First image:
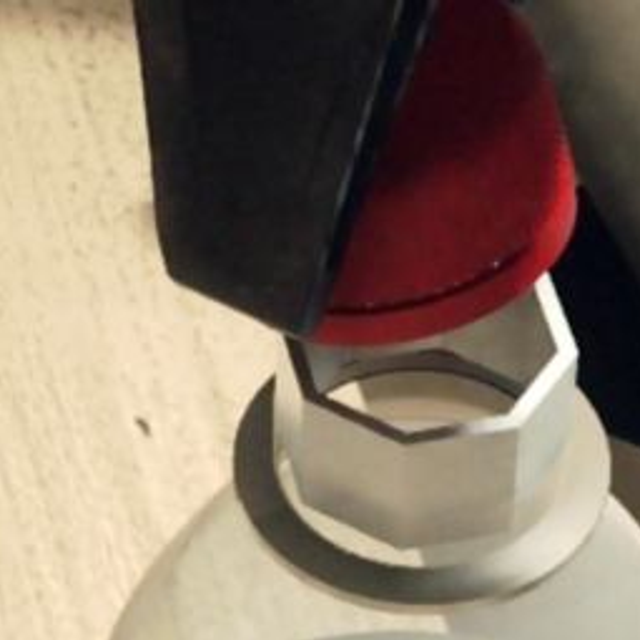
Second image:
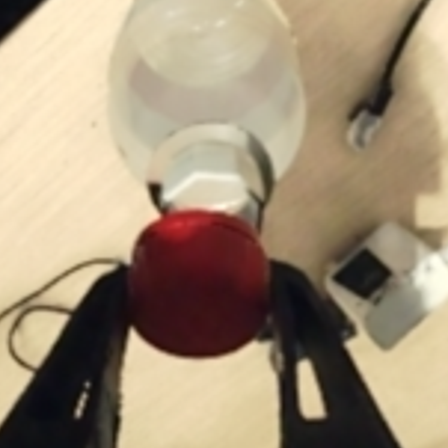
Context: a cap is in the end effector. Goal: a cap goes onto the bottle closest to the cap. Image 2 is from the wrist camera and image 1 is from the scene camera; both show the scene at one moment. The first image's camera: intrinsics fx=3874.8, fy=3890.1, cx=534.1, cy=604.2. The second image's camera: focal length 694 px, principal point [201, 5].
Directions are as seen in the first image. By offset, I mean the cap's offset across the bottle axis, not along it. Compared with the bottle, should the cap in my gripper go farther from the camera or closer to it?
It should go closer to the camera.
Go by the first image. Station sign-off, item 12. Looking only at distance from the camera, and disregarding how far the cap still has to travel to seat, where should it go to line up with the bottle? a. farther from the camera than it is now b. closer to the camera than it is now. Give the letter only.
b
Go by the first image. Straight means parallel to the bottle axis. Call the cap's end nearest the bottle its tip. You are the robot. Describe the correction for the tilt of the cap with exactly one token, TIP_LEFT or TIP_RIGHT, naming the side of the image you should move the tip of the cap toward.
TIP_LEFT
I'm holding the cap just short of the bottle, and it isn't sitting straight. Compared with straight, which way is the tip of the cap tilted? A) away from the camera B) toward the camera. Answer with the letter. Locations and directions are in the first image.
B
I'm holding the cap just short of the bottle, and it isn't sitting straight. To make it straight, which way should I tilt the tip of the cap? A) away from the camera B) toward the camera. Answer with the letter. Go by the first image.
A
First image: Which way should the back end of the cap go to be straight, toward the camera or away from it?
Toward the camera, by 7°.
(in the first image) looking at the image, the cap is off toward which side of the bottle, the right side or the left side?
the left side
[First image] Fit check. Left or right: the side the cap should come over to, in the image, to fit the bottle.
Right
